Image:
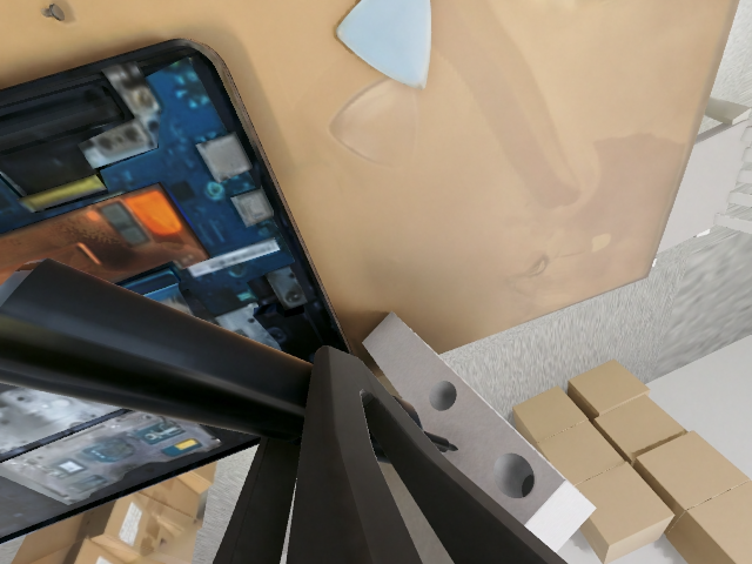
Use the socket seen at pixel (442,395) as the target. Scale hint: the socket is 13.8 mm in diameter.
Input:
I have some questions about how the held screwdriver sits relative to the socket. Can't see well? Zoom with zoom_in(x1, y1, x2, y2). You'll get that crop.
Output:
zoom_in(320, 240, 640, 560)
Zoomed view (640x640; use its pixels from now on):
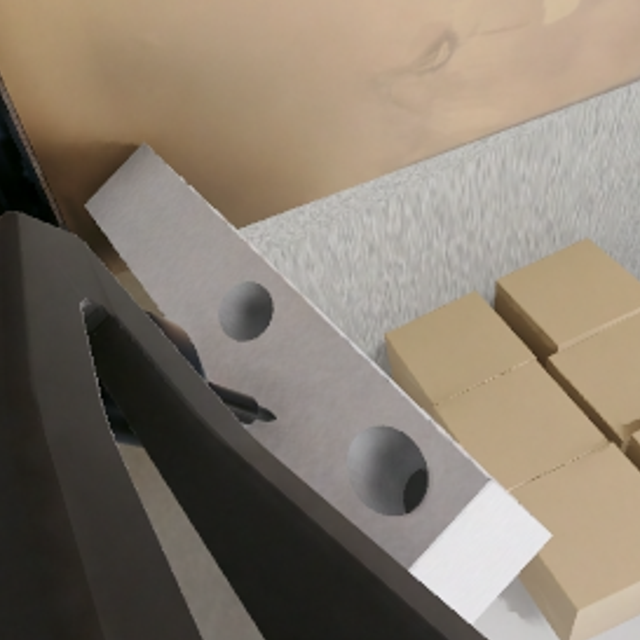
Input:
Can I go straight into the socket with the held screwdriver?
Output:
Not yet. Tilt the held screwdriver's tail end 8 degrees toward the top of the picture, pivoting on its leading end. Move the held screwdriver 14.2 mm toward the top of the picture and 20.3 mm away from the viewer. Then slide it straight in.
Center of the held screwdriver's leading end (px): x=274, y=418
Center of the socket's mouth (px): x=245, y=310
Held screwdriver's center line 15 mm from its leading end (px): x=231, y=404
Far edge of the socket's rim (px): x=223, y=296
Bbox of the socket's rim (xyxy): [218, 281, 273, 342]
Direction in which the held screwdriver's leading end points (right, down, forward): [0.66, 0.47, 0.59]
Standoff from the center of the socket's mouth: 3.9 mm
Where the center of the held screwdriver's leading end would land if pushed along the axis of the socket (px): x=283, y=423
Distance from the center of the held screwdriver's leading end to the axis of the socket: 24.7 mm
